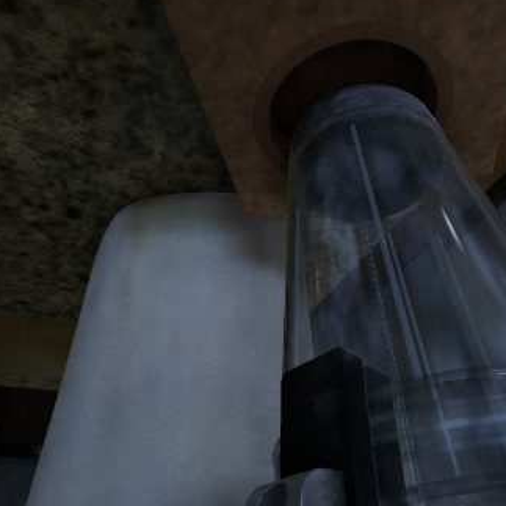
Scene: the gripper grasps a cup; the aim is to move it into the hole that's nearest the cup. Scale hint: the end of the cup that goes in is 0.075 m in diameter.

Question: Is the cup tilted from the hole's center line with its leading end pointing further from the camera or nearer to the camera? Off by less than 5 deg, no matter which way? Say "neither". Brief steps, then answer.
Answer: If it were straight, the cup would be seen about 43° from end-on
It's seen about 40° from end-on
Its tail end leans 43 - 40 = 3° nearer to the camera, so its leading end points further from the camera
Answer: neither

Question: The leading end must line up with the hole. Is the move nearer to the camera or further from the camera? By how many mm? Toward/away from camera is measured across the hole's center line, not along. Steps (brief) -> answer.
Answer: Leading end at [360, 144], hole at [352, 117]
Gap along the axis ≈ 1.7 mm
Pushed straight in, it lands at [360, 142]
Its miss has a component of 25.8 px further from the camera
Scale that way ≈ 1.56 px/mm
Offset = 25.8 / 1.56 = 16.5 mm
Answer: 16.5 mm nearer
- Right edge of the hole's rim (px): [437, 91]
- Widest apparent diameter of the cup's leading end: 143 px
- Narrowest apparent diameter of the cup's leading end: 108 px
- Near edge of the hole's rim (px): [332, 45]
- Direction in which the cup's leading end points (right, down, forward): [-0.07, -0.71, 0.70]
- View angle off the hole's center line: 40 deg
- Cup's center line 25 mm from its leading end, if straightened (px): [371, 180]
